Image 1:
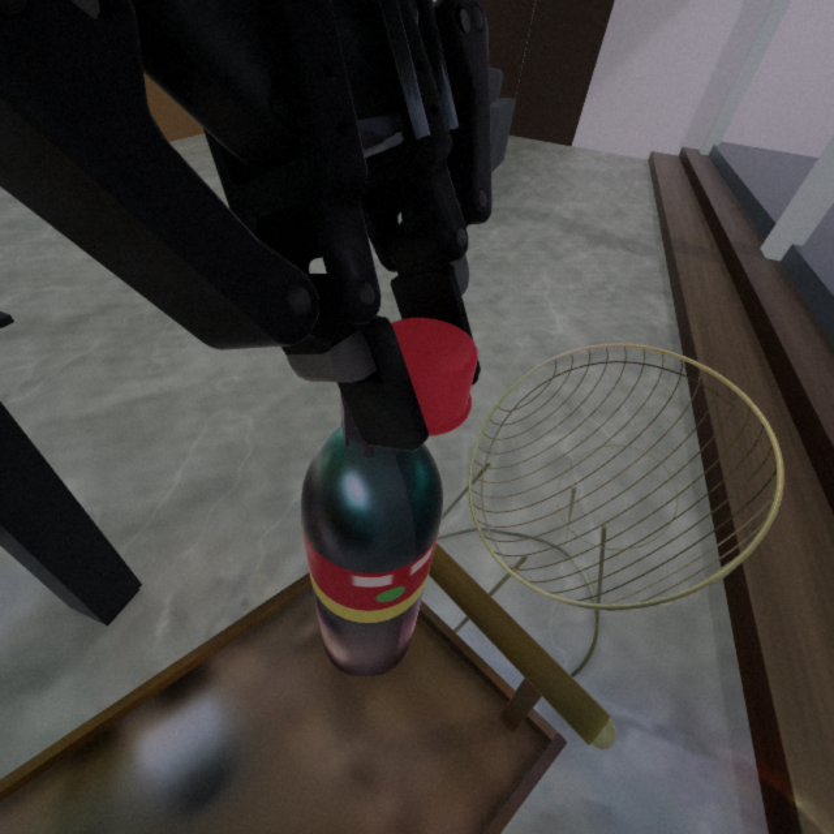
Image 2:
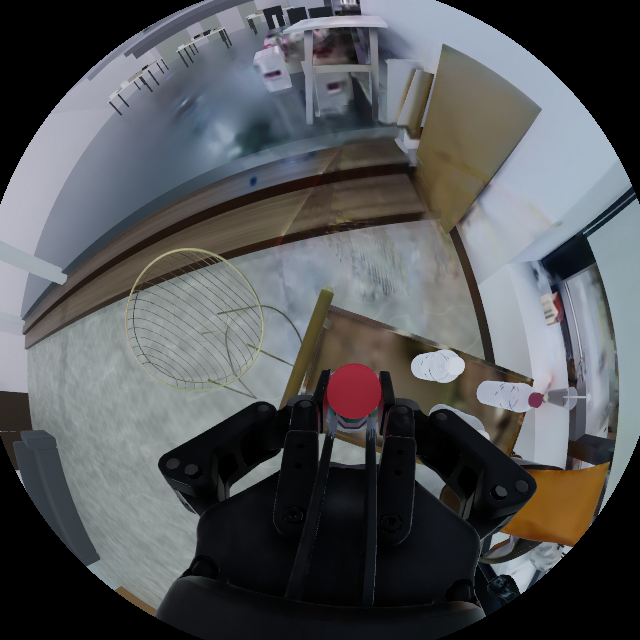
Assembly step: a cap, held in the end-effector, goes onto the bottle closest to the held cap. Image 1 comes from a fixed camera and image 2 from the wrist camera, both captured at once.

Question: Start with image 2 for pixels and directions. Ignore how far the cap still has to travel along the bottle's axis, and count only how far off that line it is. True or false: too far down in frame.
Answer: False

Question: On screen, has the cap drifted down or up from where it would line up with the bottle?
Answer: Up

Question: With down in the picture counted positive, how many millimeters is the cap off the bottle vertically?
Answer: -16.0 mm

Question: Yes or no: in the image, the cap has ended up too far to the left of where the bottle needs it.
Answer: No

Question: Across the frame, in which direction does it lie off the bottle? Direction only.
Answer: right

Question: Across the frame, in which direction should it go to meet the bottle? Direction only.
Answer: left
